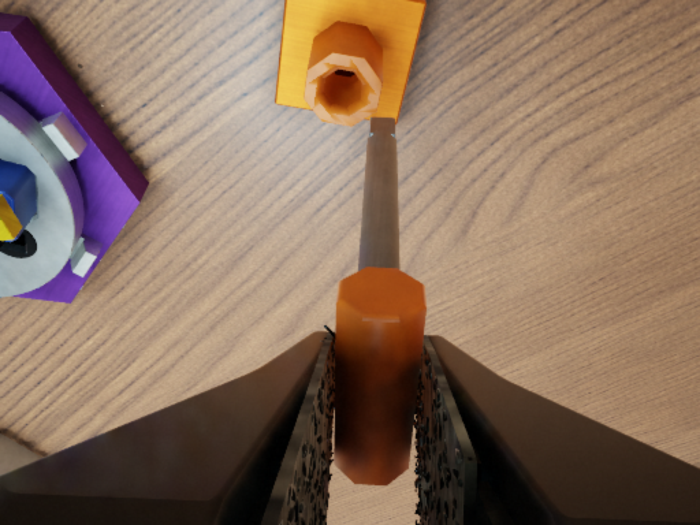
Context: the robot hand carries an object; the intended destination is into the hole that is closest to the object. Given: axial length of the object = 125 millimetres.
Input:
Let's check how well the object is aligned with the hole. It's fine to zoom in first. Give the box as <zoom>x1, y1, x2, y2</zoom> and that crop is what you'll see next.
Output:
<zoom>280, 10, 480, 210</zoom>
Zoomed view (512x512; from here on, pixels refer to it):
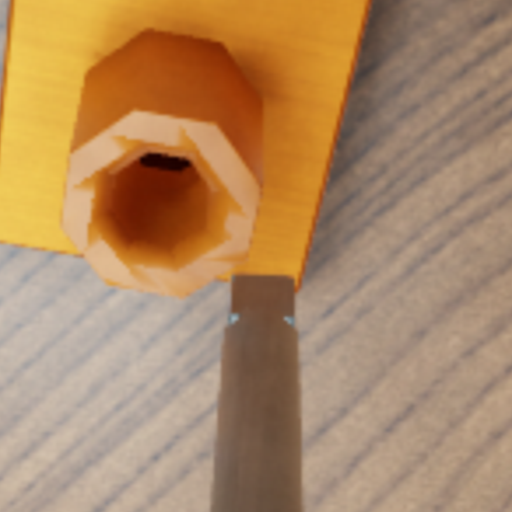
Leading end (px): (261, 296)
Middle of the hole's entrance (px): (159, 208)
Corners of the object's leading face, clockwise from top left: (235, 268), (290, 271), (287, 322), (233, 320)
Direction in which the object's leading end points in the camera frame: [0.05, -0.56, 0.83]
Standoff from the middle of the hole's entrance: 15.8 mm
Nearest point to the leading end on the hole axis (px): (153, 265)
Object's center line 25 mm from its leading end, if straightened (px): (261, 403)
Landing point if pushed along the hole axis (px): (261, 237)
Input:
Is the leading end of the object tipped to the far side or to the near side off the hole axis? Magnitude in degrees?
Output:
8 degrees to the far side
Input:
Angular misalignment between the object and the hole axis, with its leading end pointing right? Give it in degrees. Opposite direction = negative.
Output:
1
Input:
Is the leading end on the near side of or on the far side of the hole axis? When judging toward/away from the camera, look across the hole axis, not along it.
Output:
Far side
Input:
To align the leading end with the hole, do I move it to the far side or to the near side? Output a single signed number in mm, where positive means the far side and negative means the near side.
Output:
-3.6
